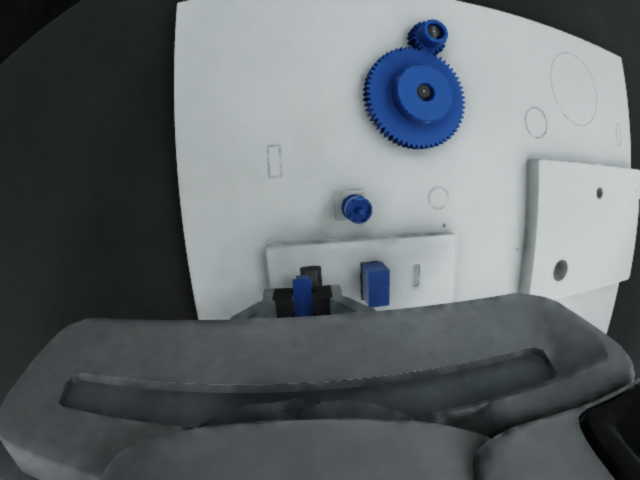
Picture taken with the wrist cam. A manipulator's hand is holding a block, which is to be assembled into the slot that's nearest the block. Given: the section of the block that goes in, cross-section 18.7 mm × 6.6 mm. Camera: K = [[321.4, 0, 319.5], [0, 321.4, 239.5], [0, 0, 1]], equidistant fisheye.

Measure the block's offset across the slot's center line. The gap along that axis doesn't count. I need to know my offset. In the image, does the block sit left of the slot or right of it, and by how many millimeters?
Left of it, 5.2 mm
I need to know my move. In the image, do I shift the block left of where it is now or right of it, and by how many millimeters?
Right of it, 5.2 mm
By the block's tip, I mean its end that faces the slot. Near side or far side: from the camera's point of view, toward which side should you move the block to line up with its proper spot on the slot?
Far side
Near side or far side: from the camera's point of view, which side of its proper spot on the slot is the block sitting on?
Near side
